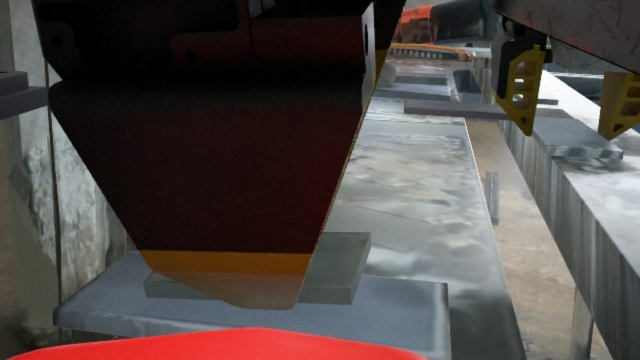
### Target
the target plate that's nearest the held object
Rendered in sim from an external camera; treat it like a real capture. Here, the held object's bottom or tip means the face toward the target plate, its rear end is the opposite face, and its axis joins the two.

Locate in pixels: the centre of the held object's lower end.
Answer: (263, 272)
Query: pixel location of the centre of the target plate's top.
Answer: (264, 295)
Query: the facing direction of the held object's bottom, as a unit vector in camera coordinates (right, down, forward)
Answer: [0.08, 0.93, 0.35]
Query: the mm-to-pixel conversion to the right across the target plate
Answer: 3.6
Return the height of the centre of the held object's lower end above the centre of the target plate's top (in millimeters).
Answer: 6.6 mm
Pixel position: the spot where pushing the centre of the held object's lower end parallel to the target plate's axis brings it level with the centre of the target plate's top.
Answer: (262, 294)
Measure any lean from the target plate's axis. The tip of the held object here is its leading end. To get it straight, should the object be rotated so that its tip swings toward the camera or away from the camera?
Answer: Toward the camera
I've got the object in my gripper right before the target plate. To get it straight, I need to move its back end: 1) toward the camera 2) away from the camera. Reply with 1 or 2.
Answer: 2
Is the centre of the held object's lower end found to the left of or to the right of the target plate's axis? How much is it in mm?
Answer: Left, 0.6 mm
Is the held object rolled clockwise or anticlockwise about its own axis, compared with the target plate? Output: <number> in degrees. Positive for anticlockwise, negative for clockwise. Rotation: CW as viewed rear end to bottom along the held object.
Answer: 0
